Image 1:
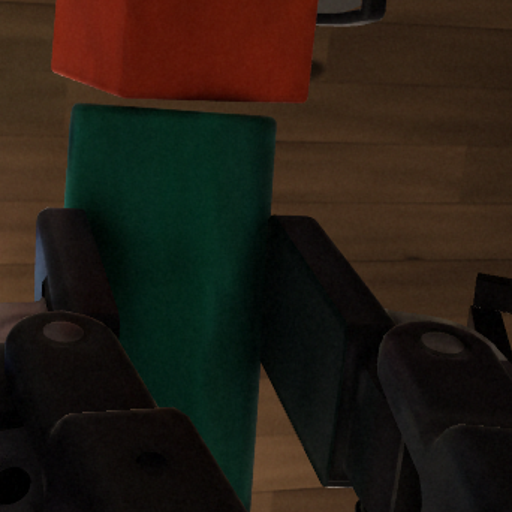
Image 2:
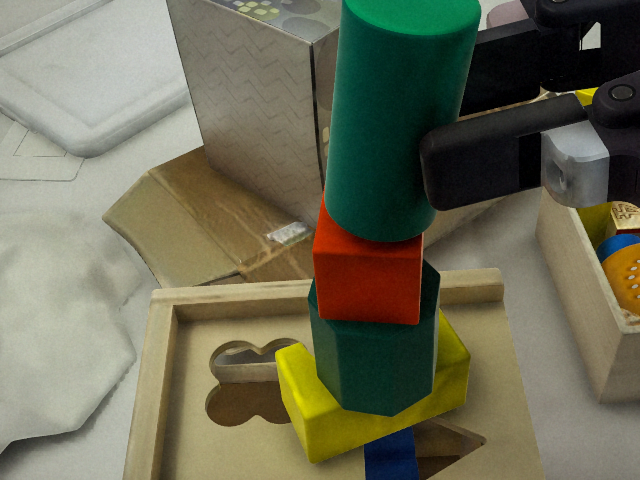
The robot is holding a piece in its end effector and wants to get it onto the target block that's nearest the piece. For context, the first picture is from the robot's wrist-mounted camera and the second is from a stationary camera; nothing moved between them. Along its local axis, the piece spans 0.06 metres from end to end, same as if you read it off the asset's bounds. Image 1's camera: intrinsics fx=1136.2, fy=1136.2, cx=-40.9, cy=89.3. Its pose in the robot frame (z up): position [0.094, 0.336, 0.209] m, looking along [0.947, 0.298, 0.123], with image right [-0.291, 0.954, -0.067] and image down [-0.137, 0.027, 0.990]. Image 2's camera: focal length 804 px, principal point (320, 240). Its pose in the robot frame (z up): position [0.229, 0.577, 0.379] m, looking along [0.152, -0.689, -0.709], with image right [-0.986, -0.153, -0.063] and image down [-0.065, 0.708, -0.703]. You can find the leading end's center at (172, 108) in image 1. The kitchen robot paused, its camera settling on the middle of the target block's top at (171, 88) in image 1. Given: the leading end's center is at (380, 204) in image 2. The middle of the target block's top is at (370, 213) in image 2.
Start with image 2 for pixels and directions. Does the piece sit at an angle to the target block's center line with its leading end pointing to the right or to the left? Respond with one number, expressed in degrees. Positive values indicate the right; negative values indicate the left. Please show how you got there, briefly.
Leading end at (380, 204)
50 mm back along its center line: (405, 39)
If it were straight, that would be at (378, 42)
The difference has a component of 26.9 px to the right
At about 4.43 px/mm, that's 26.9 / 4.43 = 6.1 mm
Its back end leans asin(6.1 / 50) = 7° that way, so its leading end points to the left
=> -7
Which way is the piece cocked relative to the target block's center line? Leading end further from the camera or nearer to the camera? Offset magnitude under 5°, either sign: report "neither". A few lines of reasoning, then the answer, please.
If it were straight, the piece would be seen about 47° from end-on
It's seen about 49° from end-on
Its back end leans 49 - 47 = 2° further from the camera, so its leading end points nearer to the camera
=> neither
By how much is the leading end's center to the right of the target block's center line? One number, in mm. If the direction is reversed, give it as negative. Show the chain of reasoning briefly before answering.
Leading end at (380, 204), target block at (370, 213)
Gap along the axis ≈ 2.8 mm
Pushed straight on, it lands at (380, 211)
Its miss has a component of 10.0 px to the right
Scale that way ≈ 3.68 px/mm
Offset = 10.0 / 3.68 = 2.7 mm
=> 2.7
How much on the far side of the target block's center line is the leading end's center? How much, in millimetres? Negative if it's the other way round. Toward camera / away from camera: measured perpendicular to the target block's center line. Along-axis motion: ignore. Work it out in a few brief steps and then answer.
Image 2: leading end at (380, 204), target block at (370, 213)
Image 1: leading end at (172, 108), target block at (171, 88)
Let g be the gap along the axis, d the offset away from image 2's camera, and s the offset to the right in image 2
s ≈ 2.7 mm
In image 2 it looks 2.4 mm out along the axis: 0.73 g + 0.69 d - 0.01 s = 2.4
In image 1 it looks 0.4 mm across the axis (right is positive): -0.93 d + 0.36 s = 0.4
Solving: g = 2.7 mm, d = 0.6 mm
=> 0.6
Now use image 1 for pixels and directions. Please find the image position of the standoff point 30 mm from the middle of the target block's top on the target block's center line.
(154, 277)
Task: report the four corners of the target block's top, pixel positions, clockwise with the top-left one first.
(48, 73), (215, 79), (309, 105), (118, 99)
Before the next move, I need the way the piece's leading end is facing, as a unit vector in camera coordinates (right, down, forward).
[0.07, -1.00, 0.00]
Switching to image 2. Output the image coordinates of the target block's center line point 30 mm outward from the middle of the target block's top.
(368, 125)
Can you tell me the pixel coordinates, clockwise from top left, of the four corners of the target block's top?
(324, 175), (425, 179), (421, 256), (311, 251)
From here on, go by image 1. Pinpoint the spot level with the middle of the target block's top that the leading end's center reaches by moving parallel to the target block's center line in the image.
(174, 90)
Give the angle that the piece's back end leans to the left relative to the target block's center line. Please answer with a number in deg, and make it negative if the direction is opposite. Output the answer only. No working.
-1
